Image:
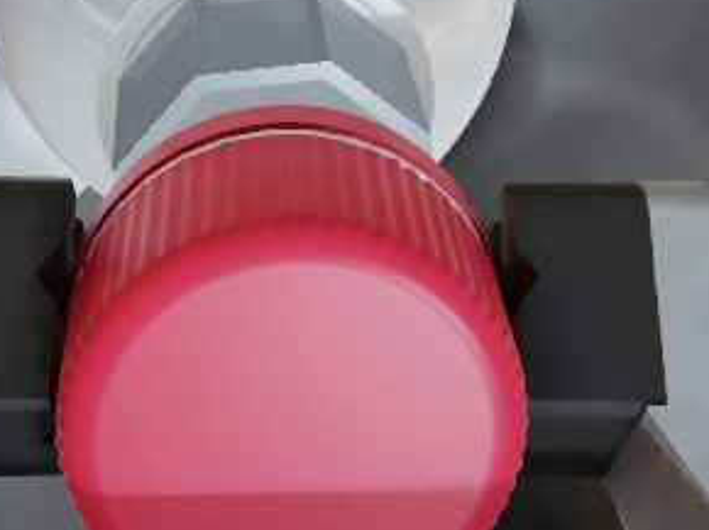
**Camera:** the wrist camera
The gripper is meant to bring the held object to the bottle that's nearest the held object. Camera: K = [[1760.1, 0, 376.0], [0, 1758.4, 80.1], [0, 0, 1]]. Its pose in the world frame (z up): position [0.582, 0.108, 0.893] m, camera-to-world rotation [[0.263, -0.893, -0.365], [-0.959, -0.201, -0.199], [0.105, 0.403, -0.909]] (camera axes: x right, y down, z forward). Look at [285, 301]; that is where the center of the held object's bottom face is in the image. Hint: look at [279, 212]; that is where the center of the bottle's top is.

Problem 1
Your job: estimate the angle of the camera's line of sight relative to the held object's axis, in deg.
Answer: 25

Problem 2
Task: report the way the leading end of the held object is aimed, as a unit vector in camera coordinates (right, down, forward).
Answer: [-0.08, -0.31, 0.95]

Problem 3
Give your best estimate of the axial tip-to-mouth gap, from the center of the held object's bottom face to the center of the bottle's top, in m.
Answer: 0.0061

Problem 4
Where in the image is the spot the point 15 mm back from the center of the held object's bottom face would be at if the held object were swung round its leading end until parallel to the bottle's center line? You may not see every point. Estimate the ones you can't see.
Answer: [298, 416]

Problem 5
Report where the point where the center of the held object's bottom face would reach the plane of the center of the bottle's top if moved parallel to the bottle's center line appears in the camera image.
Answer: [280, 261]

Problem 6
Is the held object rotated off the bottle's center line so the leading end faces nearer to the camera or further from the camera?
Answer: further

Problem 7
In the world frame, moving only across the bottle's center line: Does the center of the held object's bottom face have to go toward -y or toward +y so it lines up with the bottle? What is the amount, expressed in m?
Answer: 0.0011 m +y

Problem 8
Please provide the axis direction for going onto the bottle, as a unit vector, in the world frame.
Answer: [0.00, 0.00, -1.00]

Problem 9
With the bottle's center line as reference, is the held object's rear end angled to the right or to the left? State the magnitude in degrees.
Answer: 1° left

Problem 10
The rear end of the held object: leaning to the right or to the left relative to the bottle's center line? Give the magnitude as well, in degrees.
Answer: 1° left

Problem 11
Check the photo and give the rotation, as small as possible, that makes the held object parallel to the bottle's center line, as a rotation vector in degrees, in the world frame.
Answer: [3, -5, 0]

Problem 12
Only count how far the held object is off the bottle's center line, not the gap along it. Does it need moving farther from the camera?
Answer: No.
